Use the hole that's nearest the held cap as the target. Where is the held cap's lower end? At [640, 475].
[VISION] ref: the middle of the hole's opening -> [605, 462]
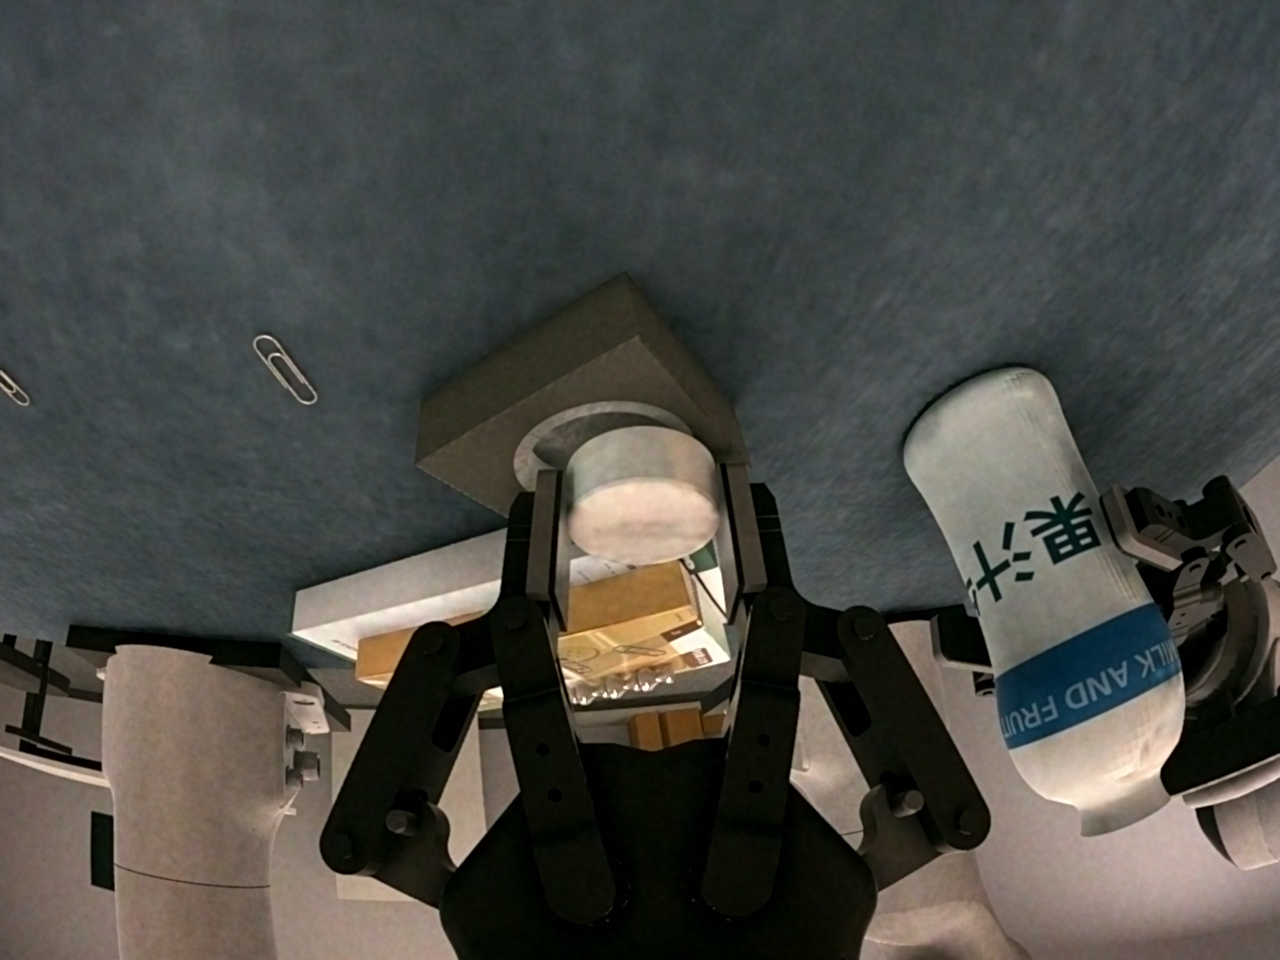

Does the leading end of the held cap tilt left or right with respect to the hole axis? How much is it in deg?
6° right

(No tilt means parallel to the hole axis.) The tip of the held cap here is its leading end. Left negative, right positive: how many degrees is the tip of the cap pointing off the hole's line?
6°

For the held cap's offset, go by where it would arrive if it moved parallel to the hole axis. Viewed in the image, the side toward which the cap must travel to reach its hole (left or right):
Left

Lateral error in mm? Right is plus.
8.9 mm

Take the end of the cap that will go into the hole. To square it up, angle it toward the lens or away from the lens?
Toward the lens

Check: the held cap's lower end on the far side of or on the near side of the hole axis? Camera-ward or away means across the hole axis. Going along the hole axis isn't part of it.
Far side

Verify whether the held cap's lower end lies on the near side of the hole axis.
No

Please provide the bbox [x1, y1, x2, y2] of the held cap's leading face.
[566, 425, 715, 517]

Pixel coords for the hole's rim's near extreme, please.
[595, 413]

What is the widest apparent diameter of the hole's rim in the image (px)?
155

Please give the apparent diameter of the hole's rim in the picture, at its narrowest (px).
90

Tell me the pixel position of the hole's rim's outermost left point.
[529, 474]

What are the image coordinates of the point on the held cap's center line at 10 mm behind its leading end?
[642, 505]

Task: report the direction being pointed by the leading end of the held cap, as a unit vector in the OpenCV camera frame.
[-0.04, -0.79, 0.61]

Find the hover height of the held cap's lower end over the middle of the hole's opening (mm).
2.8

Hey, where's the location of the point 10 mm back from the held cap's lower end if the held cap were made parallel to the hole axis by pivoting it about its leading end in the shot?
[646, 506]

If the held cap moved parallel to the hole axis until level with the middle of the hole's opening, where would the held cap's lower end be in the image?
[639, 467]

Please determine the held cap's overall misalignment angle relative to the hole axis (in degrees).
7
